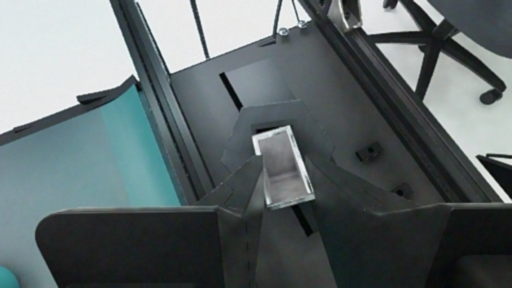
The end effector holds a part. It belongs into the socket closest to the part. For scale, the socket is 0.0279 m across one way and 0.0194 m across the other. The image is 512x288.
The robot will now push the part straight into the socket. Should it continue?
Not yet. Roll the part 9° clockwise, as seen from its tail end. Then slide it straight in.
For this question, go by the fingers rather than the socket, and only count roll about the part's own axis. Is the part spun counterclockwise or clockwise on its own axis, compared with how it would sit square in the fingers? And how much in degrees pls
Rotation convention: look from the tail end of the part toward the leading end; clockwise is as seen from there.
15° counterclockwise
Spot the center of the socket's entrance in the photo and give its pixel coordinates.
(277, 153)
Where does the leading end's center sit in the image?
(277, 156)
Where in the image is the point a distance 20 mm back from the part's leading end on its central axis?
(280, 166)
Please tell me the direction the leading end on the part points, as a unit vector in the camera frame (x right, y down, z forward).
[0.03, -0.15, 0.99]
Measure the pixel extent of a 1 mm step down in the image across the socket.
1.9
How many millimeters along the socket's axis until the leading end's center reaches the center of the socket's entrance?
Can't tell exactly from nearly end-on: about 3 to 16 mm. A side view would settle it.
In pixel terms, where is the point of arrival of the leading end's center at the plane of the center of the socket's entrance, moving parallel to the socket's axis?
(277, 154)
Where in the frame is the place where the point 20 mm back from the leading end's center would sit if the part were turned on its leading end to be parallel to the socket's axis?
(280, 166)
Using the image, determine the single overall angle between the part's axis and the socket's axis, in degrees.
1
